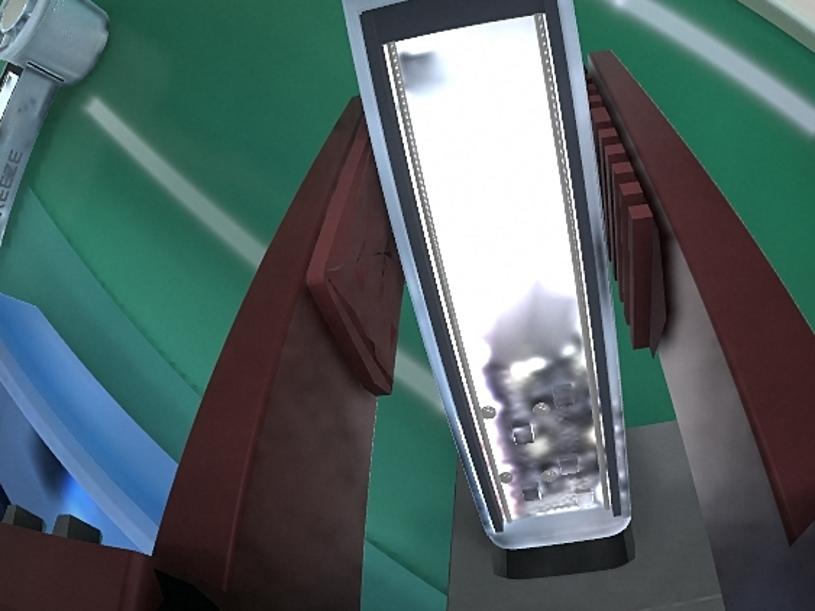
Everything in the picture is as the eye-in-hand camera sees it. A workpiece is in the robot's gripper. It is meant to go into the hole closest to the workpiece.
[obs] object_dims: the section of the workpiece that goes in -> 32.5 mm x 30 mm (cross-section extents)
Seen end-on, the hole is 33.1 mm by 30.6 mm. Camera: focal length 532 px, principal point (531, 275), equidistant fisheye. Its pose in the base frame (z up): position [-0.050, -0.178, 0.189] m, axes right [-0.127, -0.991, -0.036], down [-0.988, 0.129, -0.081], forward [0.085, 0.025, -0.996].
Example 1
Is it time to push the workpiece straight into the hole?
Not yet. Tilt the workpiece's tail end 6° to the near side, pivoting on its leading end. Shift the workpiece 3 mm to the near side. Then push it straight in.
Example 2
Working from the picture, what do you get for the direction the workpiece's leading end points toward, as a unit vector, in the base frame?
[-0.88, -0.03, -0.47]
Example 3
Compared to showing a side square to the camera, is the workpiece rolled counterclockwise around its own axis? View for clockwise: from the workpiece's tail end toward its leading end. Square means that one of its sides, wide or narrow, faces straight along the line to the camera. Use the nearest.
No
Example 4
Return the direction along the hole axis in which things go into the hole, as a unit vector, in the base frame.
[-0.83, 0.00, -0.56]
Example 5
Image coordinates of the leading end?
(556, 489)
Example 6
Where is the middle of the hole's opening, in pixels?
(559, 512)
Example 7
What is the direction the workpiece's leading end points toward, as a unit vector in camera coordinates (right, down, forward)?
[0.16, 0.90, 0.39]
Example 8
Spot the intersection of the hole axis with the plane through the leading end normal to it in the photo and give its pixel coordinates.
(557, 500)
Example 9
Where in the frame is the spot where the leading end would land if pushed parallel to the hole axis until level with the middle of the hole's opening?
(558, 501)
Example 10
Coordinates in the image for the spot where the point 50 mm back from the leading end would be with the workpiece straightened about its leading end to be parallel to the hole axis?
(527, 301)
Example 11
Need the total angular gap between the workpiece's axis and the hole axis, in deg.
6°
